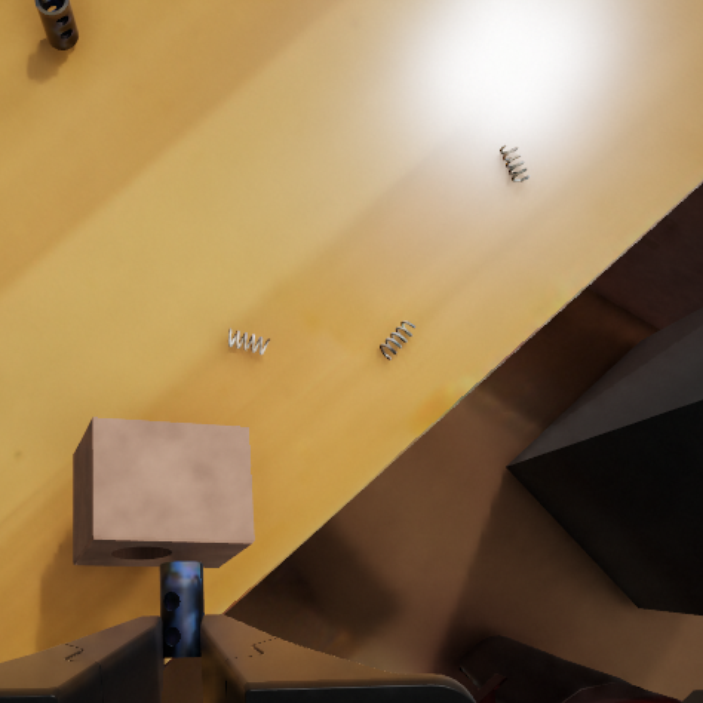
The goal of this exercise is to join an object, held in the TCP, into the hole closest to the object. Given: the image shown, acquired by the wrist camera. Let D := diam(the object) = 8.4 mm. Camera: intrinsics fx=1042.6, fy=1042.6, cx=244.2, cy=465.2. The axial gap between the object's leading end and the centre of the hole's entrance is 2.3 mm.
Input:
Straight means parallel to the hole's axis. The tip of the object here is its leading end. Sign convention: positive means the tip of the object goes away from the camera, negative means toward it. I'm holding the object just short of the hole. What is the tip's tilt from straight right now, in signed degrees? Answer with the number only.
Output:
-7

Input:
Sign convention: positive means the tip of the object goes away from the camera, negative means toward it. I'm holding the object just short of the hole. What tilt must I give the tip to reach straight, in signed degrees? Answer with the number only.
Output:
7

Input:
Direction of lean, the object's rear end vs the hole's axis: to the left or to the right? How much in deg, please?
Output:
0°

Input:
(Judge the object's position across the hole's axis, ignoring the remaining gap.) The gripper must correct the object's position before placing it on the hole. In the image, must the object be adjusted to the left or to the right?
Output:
To the left

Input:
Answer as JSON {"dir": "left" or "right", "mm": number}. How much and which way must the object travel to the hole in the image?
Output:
{"dir": "left", "mm": 7.6}
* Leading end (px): (181, 562)
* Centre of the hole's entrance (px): (141, 553)
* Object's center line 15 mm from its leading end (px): (183, 641)
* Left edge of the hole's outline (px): (110, 554)
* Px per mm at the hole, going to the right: 5.2
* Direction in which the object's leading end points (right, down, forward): [-0.03, -0.98, 0.18]
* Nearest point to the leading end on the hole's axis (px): (141, 565)
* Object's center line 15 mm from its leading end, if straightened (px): (183, 640)
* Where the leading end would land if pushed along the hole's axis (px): (180, 551)
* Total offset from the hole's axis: 7.7 mm
